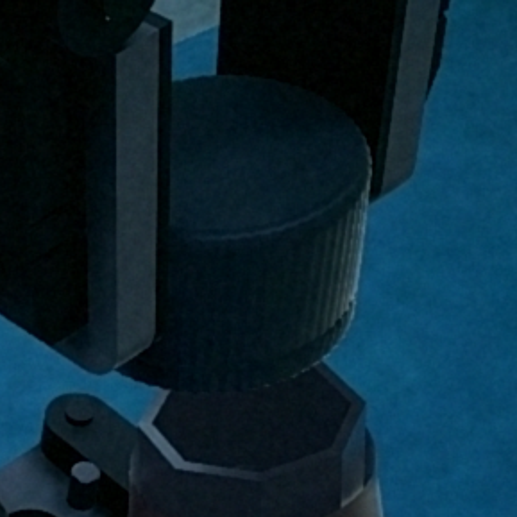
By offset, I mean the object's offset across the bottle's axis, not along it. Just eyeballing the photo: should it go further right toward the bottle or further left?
It should go further right.
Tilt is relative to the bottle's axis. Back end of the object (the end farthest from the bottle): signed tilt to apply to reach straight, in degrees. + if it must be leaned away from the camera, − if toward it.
6°
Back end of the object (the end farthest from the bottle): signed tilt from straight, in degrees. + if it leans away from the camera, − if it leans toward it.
-6°
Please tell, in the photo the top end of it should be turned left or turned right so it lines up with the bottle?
left
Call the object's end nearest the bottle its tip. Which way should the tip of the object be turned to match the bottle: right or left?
Right
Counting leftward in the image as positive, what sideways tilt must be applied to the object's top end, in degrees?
5°
